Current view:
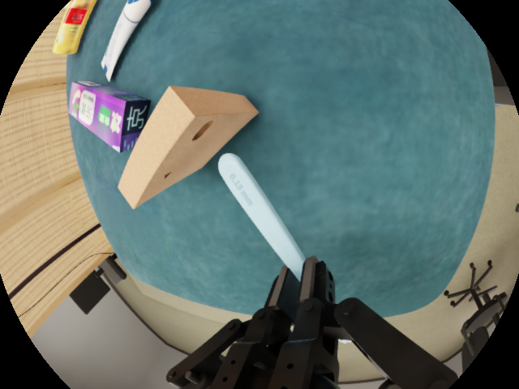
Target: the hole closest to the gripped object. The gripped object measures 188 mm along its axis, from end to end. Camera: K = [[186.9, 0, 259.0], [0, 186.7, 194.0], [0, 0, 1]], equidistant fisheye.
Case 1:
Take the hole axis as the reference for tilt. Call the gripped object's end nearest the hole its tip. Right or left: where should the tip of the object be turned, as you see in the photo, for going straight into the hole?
left
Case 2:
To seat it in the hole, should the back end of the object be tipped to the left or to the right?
right
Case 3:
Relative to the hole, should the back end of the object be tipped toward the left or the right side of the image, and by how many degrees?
Toward the right side, 7 degrees
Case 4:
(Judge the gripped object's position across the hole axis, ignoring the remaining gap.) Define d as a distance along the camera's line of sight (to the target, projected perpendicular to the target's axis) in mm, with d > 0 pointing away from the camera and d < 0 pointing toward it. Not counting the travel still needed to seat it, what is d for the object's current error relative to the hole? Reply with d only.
7.1
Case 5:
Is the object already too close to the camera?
No
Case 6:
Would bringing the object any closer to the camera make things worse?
No
